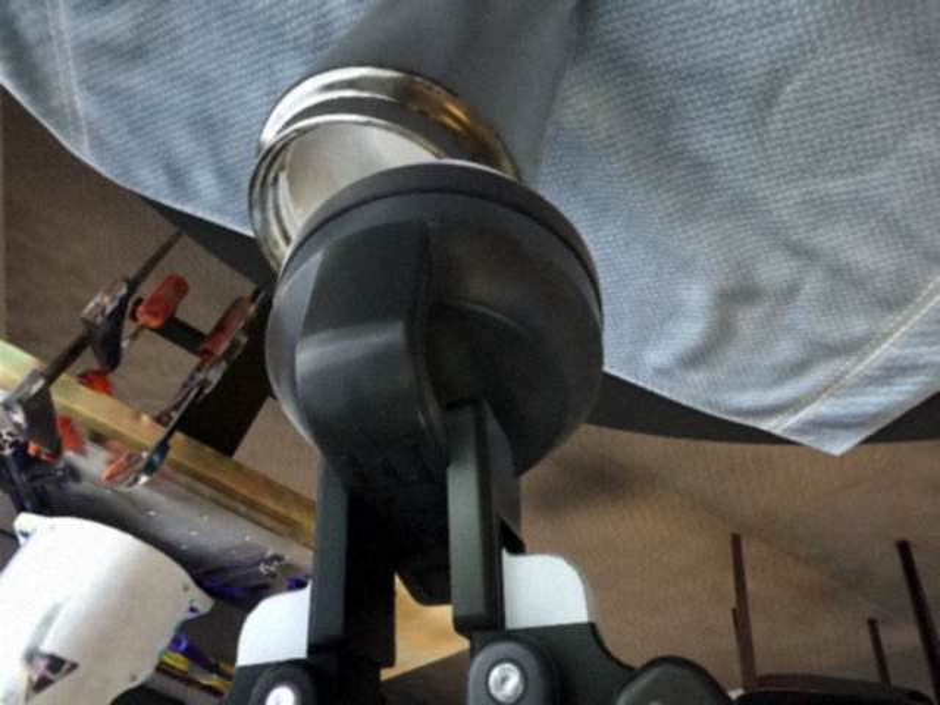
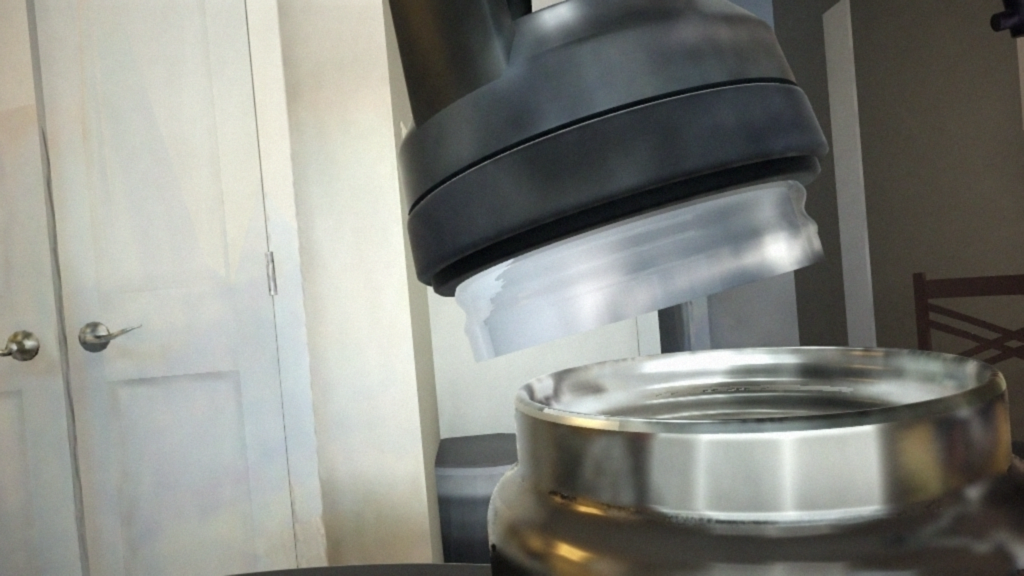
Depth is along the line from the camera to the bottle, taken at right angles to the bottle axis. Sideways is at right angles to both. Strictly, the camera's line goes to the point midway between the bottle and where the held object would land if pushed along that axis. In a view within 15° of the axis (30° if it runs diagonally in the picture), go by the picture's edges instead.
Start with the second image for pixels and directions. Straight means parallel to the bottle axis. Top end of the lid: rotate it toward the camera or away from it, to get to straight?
Toward
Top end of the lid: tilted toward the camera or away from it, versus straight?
Away
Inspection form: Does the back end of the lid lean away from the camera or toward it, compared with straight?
The back end leans 3° away from the camera.
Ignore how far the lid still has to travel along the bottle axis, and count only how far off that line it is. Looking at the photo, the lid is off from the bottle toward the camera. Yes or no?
No
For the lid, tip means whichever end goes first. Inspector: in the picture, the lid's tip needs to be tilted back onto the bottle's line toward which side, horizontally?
Left
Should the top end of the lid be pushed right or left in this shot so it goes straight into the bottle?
Right.
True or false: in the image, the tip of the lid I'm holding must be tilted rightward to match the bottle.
False
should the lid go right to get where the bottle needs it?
yes
